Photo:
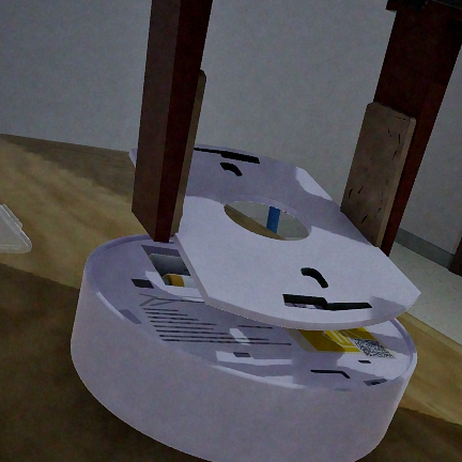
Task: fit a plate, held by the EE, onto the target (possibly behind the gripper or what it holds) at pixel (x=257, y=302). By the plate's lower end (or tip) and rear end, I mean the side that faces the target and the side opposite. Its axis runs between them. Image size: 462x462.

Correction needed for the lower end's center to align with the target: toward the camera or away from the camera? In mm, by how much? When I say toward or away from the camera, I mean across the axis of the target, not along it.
1.5 mm away

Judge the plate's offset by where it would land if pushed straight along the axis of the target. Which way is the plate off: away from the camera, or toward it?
toward

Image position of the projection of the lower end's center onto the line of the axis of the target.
(280, 227)

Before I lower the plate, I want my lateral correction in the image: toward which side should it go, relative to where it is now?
The right.

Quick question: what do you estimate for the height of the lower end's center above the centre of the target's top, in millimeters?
23.4

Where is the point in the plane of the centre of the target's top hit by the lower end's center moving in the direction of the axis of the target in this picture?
(241, 299)

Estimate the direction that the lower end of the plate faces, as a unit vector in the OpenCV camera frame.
[-0.31, 0.84, 0.44]

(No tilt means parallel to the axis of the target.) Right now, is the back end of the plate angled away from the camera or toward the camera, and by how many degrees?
Toward the camera, 11 degrees

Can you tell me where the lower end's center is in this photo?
(264, 224)

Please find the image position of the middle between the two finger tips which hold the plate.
(266, 231)

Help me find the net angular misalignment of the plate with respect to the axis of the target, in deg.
11
